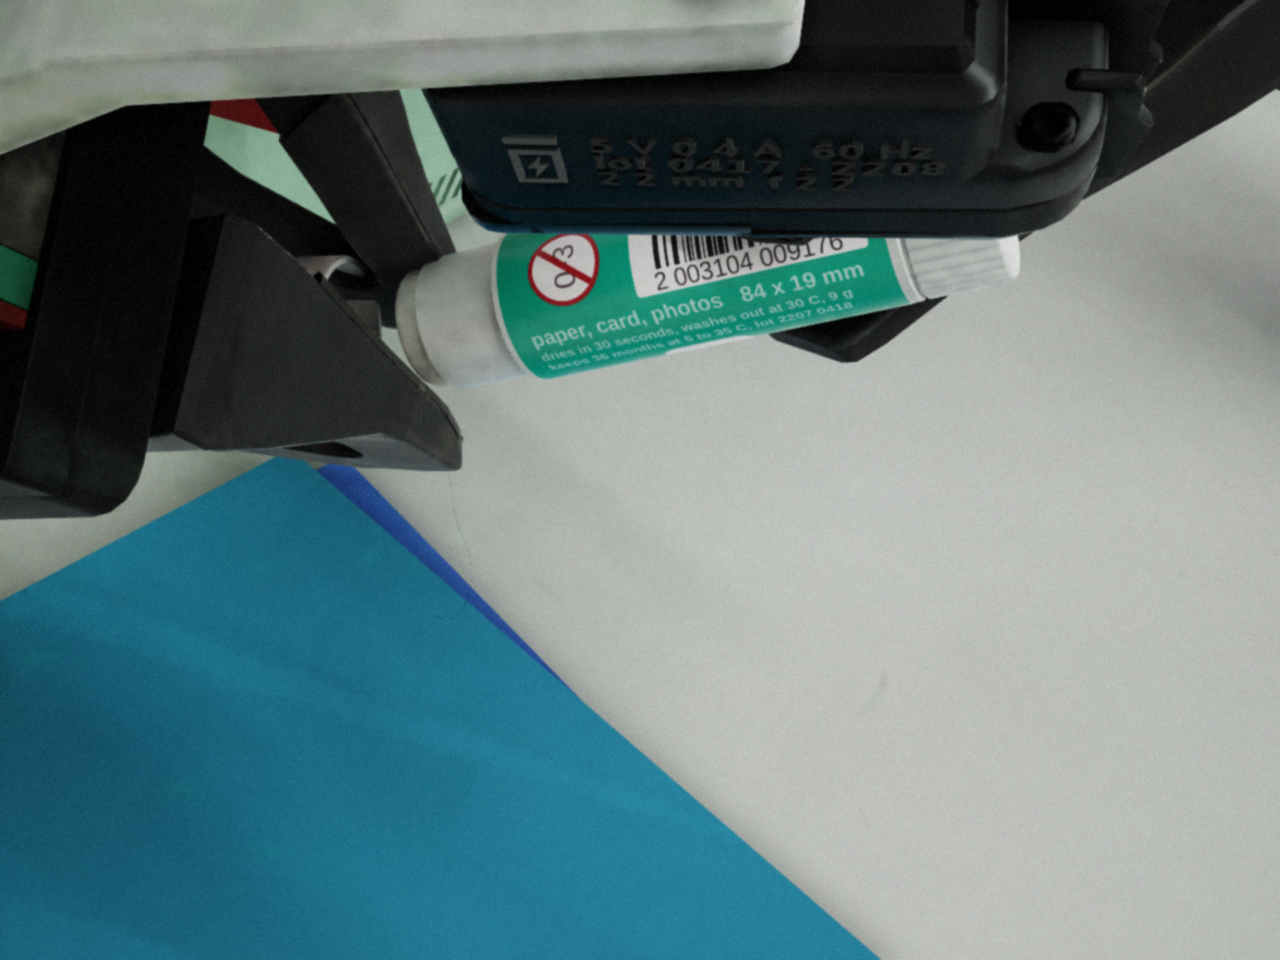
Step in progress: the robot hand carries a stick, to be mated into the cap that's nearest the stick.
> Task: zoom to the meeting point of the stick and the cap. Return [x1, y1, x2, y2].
[110, 0, 820, 710]
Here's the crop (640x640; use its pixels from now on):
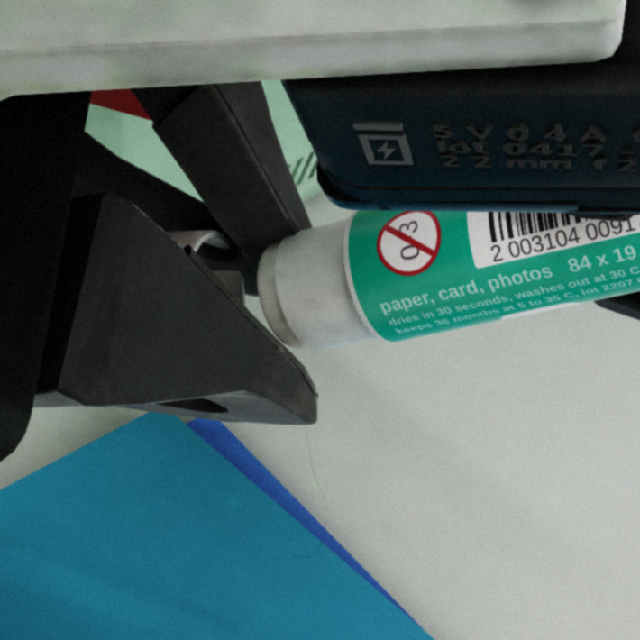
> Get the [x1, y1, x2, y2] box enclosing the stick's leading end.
[253, 243, 311, 349]
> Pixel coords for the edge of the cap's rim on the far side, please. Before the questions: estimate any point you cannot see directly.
(243, 298)
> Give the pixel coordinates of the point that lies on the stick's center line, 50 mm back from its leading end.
(609, 221)
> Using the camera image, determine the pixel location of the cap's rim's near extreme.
(187, 298)
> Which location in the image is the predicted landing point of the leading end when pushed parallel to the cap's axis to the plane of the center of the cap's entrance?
(221, 296)
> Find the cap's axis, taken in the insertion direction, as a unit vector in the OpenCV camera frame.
[-0.96, -0.03, 0.26]
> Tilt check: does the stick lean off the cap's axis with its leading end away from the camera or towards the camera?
away
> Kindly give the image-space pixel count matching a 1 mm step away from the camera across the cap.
3.1
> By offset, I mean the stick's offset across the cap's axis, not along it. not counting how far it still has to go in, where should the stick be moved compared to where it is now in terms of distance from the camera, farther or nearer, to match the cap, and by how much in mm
nearer, 1.7 mm
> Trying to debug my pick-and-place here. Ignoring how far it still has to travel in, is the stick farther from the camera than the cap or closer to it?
Farther
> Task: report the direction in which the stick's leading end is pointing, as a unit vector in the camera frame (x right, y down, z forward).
[-0.91, 0.16, 0.38]
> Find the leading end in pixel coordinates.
(283, 296)
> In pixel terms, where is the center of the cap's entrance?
(216, 298)
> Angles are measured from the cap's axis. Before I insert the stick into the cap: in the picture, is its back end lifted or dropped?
Lifted
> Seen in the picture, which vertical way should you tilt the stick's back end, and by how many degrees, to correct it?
Down, 11°
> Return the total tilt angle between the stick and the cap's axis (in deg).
13°
